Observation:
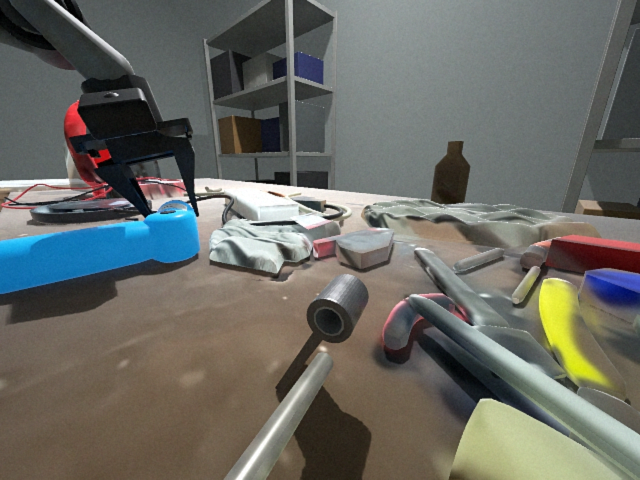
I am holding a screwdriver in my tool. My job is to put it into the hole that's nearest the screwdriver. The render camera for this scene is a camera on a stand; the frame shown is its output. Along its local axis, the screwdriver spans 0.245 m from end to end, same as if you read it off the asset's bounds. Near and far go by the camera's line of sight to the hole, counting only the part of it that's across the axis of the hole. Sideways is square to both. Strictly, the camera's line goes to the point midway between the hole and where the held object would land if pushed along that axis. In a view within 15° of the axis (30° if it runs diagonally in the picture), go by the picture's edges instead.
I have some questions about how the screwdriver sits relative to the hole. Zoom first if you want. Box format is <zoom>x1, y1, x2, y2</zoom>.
<zoom>200, 240, 440, 480</zoom>
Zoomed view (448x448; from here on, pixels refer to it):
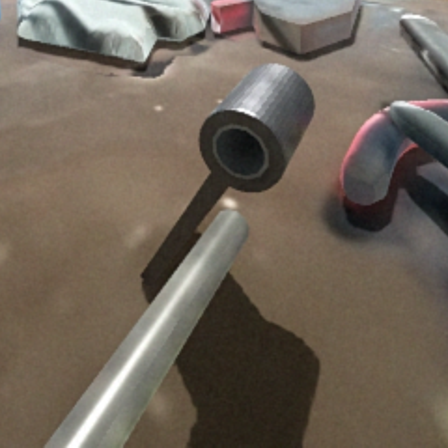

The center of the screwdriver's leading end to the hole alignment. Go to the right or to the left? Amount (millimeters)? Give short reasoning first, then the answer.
Leading end at (232, 226), hole at (239, 152)
Gap along the axis ≈ 13.9 mm
Pushed straight in, it lands at (265, 169)
Its miss has a component of 30.9 px to the right
Scale that way ≈ 6.17 px/mm
Offset = 30.9 / 6.17 = 5.0 mm
So: left, 5.0 mm

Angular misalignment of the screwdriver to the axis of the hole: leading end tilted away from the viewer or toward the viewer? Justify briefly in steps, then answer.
If it were straight, the screwdriver would be seen about 47° from end-on
It's seen about 41° from end-on
Its rear end leans 47 - 41 = 6° toward the viewer, so its leading end points away from the viewer
So: away
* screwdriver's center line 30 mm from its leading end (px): (91, 435)
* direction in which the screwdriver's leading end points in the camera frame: [0.40, -0.15, 0.90]
